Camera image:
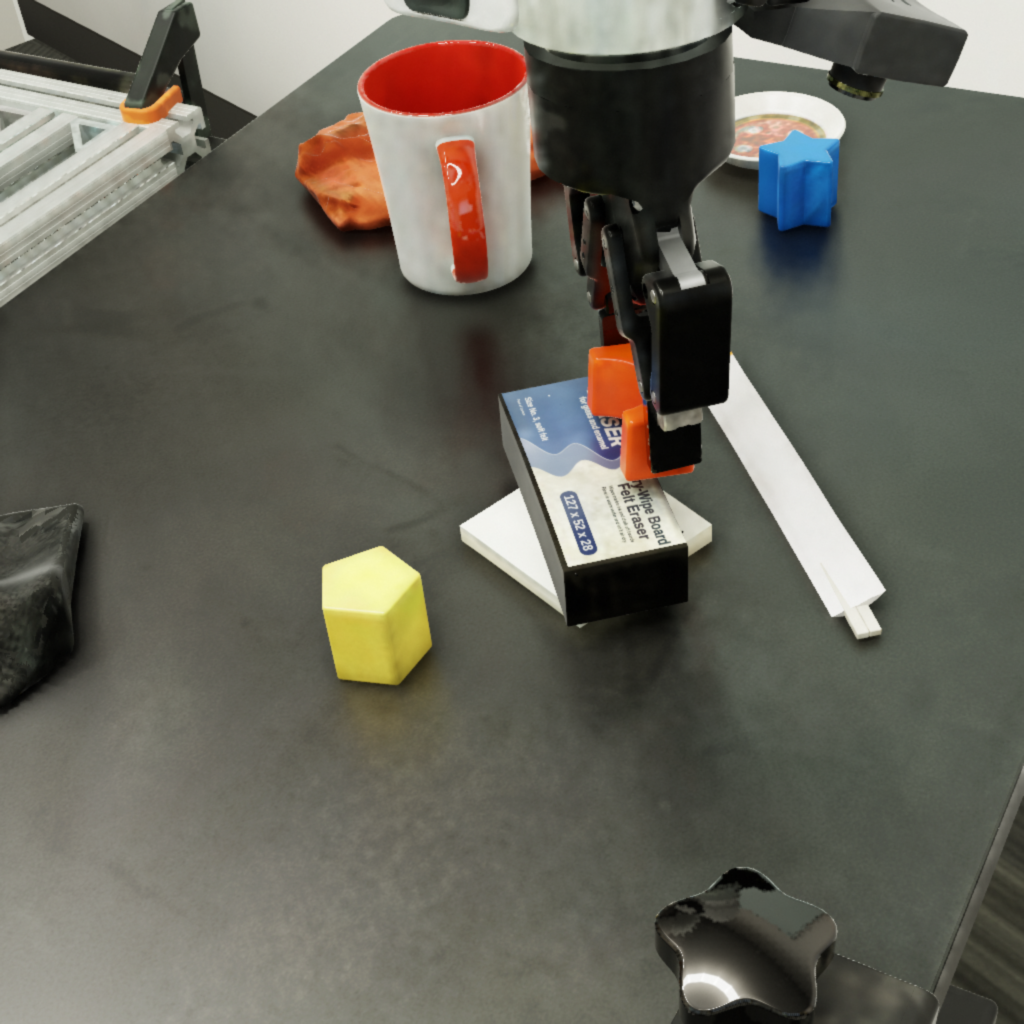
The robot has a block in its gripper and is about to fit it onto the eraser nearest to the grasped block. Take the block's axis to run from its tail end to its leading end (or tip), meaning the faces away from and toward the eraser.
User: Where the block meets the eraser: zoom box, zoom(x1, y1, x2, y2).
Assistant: zoom(380, 240, 970, 830)
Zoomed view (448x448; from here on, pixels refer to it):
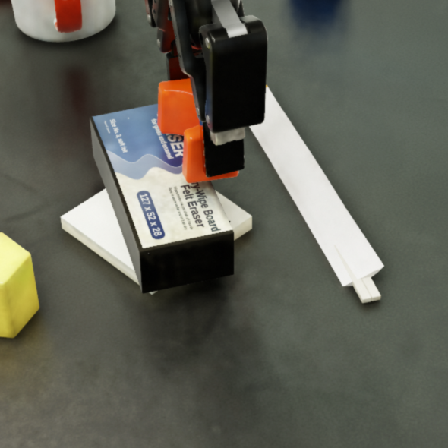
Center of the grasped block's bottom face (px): (196, 150)
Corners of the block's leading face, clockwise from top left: (156, 125), (205, 119), (239, 177), (186, 184)
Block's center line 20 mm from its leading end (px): (198, 120)
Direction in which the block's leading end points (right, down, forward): [0.00, 0.80, 0.59]
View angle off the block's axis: 56.3 degrees
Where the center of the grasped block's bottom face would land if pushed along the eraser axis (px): (196, 158)

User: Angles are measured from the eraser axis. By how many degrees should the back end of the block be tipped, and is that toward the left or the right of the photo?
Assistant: 4.8°, toward the left.

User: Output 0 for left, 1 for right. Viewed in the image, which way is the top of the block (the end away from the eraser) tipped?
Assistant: 1

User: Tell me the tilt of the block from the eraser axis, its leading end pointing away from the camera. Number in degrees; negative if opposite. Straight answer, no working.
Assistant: -3.3

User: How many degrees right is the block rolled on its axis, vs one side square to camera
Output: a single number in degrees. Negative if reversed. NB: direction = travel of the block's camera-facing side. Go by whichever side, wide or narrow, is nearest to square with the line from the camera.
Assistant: 18.7

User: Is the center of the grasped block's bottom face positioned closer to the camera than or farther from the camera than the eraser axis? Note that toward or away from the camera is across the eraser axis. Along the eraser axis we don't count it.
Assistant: Farther

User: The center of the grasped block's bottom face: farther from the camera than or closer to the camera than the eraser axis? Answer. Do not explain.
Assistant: Farther

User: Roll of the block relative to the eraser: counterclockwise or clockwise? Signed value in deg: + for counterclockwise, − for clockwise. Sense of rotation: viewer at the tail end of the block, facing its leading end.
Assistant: 1.5
